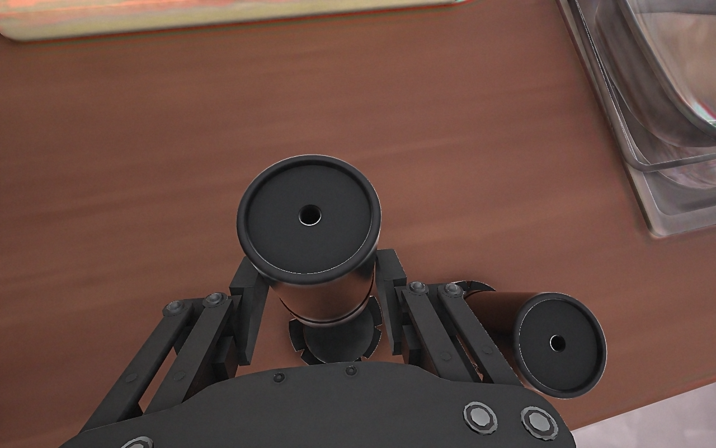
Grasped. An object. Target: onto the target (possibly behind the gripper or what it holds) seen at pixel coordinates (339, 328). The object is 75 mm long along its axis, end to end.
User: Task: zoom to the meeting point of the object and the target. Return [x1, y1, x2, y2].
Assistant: [210, 150, 470, 410]
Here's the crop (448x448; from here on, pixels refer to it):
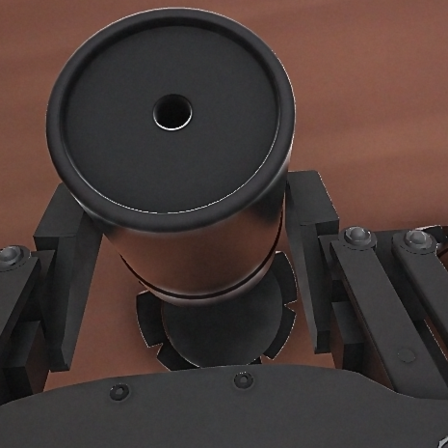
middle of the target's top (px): (223,306)
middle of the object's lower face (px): (202,229)
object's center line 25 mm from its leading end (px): (195,202)
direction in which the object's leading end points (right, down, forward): [-0.02, 0.43, 0.90]
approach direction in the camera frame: [-0.11, 0.22, 0.97]
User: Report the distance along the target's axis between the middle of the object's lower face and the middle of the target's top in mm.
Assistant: Unclear when looking along the axis: roughly 0 to 17 mm. A side view would help.
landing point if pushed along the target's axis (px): (202,230)
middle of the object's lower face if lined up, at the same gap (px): (225,310)
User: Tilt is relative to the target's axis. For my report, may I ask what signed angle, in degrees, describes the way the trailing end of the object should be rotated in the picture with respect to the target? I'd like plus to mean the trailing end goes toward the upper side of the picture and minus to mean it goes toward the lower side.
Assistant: -13°
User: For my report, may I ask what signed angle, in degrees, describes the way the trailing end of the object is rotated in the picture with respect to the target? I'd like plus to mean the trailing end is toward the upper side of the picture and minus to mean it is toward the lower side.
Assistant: +13°
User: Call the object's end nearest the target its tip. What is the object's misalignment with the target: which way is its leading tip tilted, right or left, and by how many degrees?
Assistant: Right, 5 degrees
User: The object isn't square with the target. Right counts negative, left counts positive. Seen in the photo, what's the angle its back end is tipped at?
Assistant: 5°
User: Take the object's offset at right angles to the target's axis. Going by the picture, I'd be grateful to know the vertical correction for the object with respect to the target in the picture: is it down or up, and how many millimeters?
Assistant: Down, 22 mm
